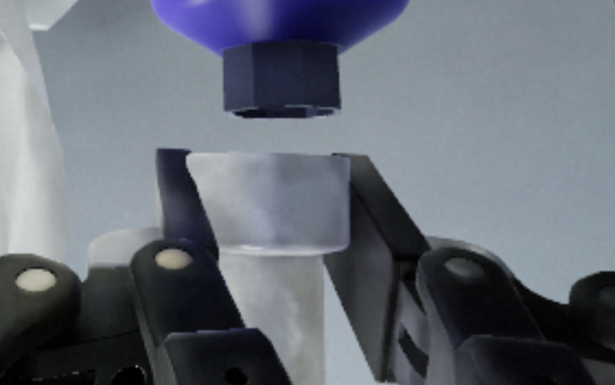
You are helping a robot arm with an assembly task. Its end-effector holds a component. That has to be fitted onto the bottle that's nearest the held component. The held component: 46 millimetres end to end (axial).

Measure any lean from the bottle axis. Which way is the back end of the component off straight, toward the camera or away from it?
Away from the camera, by 1.7°.

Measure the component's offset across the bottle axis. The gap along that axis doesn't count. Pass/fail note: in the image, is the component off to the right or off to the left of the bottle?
Off to the left
